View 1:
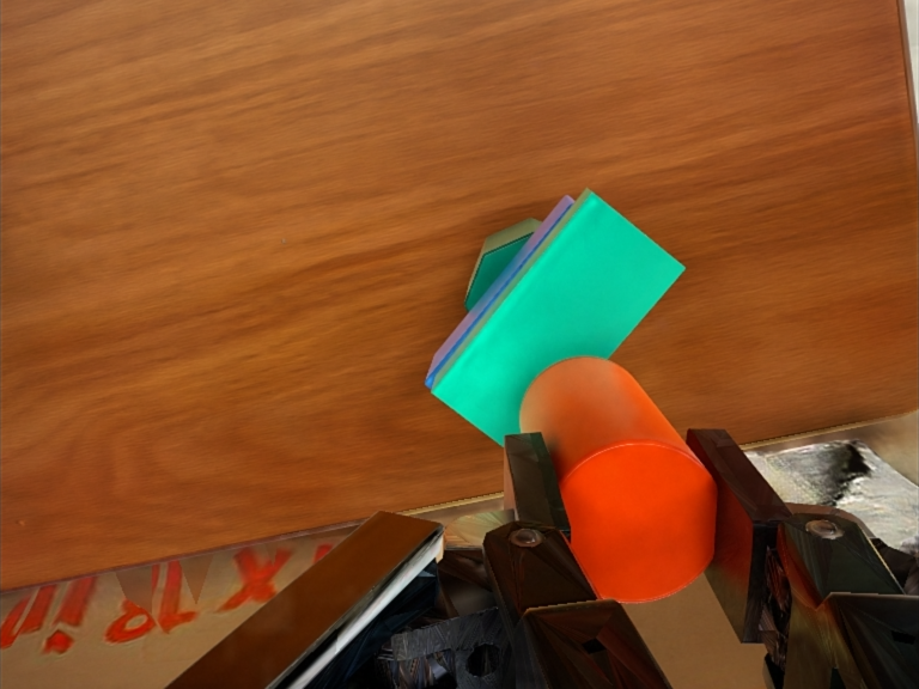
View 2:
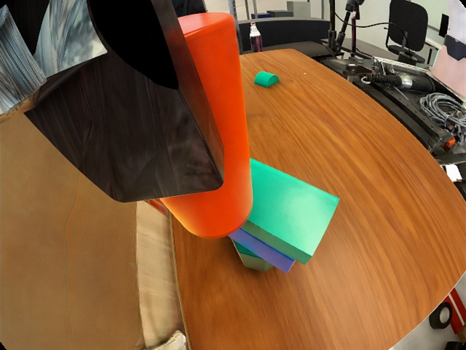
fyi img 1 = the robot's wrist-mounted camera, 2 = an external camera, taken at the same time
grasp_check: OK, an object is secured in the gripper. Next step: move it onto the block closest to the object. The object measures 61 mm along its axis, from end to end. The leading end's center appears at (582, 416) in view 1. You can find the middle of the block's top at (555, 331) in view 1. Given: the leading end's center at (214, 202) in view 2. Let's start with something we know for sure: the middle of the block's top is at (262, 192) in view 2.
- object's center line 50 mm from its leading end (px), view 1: (622, 500)
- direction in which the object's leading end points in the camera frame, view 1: [-0.01, -0.22, 0.98]

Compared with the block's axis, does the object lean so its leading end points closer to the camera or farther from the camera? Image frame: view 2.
farther

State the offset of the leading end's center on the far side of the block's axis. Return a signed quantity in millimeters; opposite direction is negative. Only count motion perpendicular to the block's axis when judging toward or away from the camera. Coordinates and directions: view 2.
-3.8

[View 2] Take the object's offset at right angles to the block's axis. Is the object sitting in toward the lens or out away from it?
in
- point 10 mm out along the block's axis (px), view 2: (262, 177)
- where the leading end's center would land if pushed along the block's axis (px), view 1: (580, 408)
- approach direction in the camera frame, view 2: [0.14, 0.63, 0.77]
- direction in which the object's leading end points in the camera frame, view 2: [0.12, 0.58, 0.80]
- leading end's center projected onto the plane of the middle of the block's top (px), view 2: (217, 209)
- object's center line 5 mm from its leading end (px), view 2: (211, 195)
